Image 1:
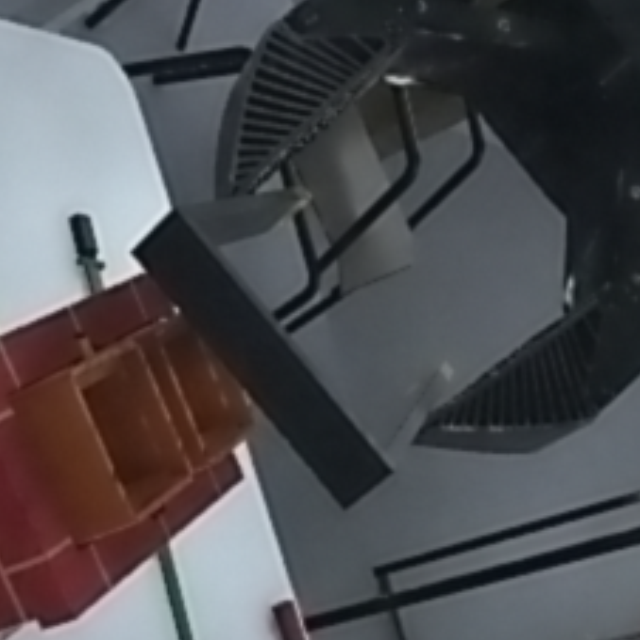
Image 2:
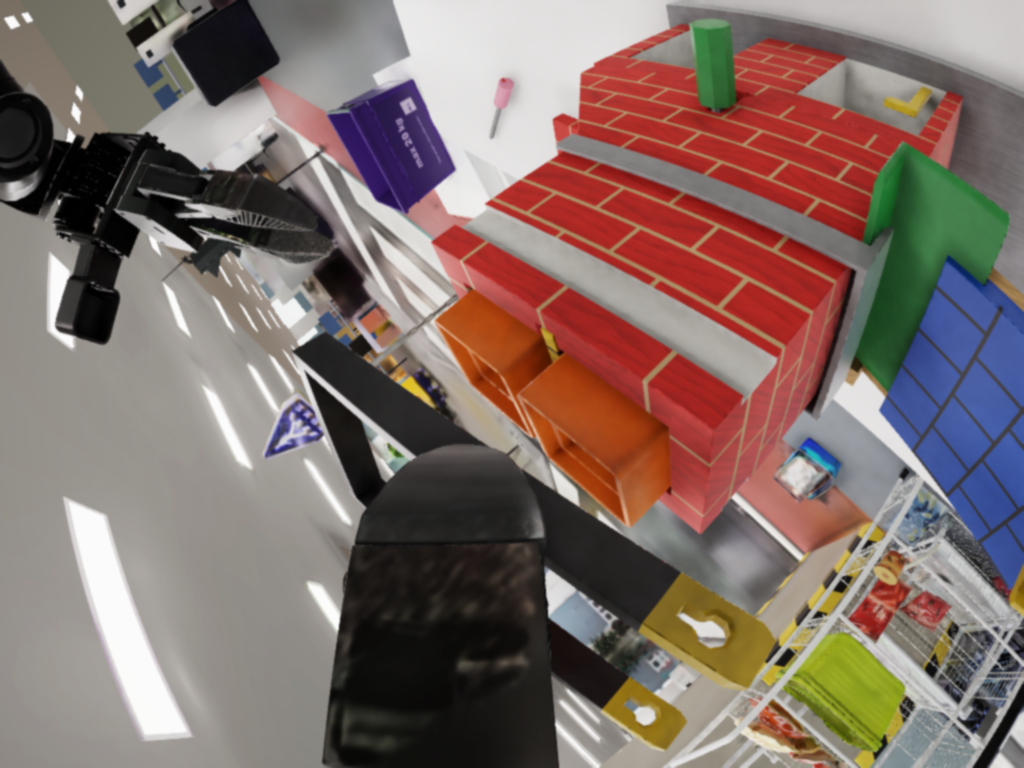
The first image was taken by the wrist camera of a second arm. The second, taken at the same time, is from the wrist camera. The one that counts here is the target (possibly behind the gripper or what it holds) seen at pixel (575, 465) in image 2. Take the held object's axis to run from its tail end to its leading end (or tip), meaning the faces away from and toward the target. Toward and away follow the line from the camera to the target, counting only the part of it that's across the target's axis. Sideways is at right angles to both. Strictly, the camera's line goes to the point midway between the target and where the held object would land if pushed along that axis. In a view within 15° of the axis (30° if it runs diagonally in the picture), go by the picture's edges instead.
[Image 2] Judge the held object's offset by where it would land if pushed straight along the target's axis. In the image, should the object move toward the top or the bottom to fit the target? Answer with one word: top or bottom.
bottom
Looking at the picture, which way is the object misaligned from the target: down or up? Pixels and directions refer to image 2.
Up
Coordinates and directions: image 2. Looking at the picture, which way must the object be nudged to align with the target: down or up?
Down
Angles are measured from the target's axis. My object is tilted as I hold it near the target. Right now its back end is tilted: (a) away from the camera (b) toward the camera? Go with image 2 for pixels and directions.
b
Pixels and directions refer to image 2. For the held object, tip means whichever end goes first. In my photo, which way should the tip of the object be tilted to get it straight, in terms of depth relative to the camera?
Toward the camera
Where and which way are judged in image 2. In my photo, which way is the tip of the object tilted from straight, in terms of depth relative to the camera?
Away from the camera
